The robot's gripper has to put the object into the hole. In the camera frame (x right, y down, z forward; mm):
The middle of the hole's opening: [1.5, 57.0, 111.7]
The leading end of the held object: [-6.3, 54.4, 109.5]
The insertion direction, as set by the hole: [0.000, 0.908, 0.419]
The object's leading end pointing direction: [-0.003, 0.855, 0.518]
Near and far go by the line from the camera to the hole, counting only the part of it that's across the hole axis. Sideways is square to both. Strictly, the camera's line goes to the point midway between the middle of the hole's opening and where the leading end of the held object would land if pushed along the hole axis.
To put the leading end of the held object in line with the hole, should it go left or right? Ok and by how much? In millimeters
right, 7.8 mm

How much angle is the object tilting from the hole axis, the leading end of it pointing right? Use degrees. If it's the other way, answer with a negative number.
0

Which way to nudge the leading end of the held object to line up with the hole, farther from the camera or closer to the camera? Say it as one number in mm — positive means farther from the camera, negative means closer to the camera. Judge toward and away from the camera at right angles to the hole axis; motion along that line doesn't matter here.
0.6

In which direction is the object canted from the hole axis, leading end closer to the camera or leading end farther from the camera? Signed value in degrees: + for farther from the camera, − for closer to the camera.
6
